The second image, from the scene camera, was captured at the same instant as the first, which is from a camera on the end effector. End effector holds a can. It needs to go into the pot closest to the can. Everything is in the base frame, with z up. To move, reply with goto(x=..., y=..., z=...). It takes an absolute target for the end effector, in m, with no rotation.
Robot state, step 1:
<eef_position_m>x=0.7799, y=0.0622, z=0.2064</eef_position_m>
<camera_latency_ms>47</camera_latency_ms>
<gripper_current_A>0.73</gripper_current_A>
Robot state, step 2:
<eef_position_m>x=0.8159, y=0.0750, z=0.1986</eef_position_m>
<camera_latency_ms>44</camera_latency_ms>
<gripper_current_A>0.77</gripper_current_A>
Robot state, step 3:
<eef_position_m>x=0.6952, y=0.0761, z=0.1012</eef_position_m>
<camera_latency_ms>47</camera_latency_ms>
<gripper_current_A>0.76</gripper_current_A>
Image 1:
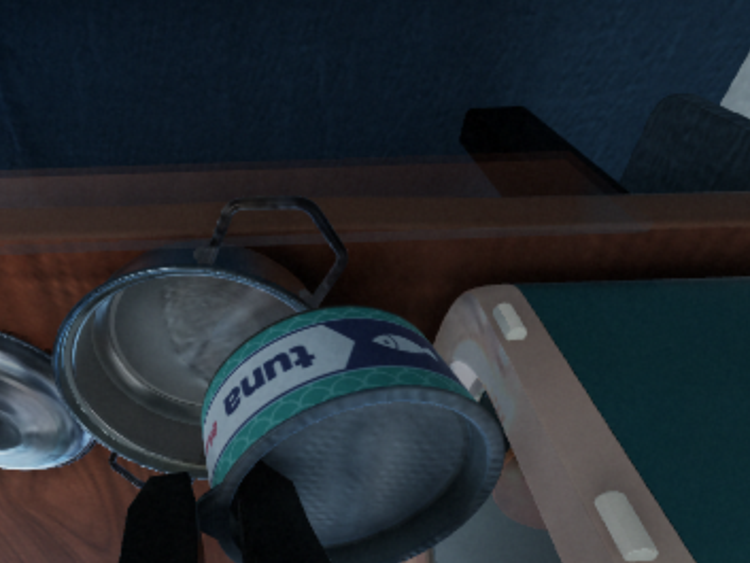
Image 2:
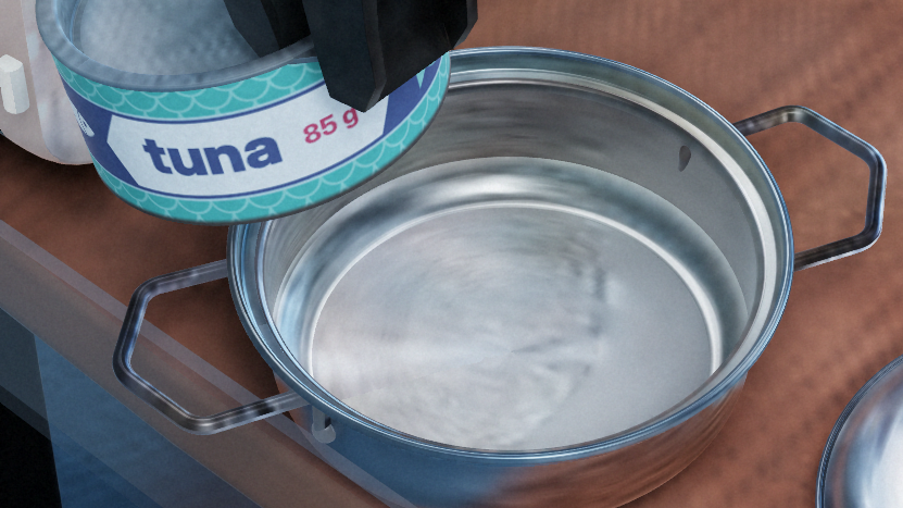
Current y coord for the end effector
0.0761
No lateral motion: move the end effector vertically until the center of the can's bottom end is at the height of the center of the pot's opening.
goto(x=0.6952, y=0.0761, z=0.0765)
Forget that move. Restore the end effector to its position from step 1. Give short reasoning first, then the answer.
Now at x=0.6952, y=0.0761, z=0.1012
Move by x=0.0847, y=-0.0139, z=0.1052
x: 0.6952 + 0.0847 = 0.7799
y: 0.0761 - 0.0139 = 0.0622
z: 0.1012 + 0.1052 = 0.2064
So: goto(x=0.7799, y=0.0622, z=0.2064)
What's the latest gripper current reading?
0.76 A
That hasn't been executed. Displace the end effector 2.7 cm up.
goto(x=0.6952, y=0.0761, z=0.1282)
